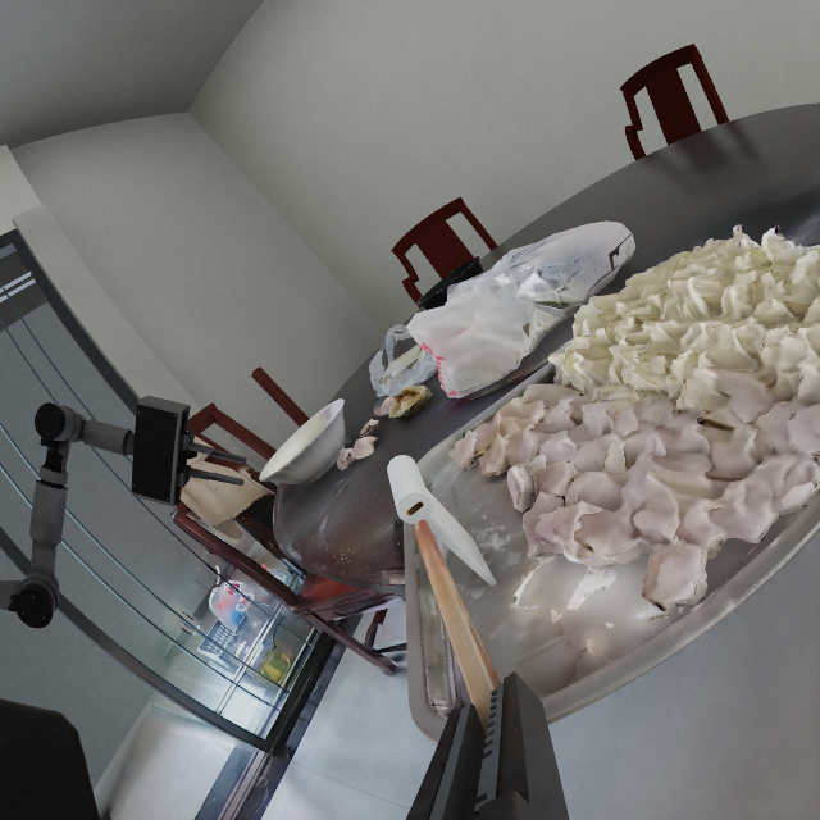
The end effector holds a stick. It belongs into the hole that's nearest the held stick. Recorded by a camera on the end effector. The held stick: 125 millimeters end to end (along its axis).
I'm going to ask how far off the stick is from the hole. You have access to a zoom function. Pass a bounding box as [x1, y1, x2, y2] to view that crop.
[350, 440, 480, 570]
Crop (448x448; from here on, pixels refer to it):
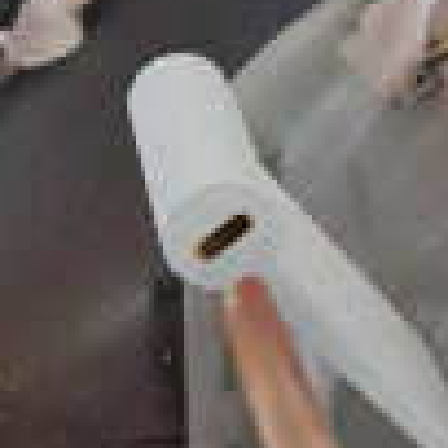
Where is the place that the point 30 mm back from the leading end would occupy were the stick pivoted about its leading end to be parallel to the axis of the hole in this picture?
(282, 419)
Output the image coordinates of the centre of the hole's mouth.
(223, 236)
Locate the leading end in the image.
(238, 288)
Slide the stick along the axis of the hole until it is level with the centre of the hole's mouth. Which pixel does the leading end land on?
(229, 258)
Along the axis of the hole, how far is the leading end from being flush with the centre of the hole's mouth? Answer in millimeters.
8.1 mm
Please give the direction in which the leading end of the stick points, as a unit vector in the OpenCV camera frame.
[-0.17, -0.25, 0.95]
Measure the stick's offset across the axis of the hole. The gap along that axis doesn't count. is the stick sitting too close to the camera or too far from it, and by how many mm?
too far from the camera, 3.5 mm
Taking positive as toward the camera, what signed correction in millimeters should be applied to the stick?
+3.5 mm
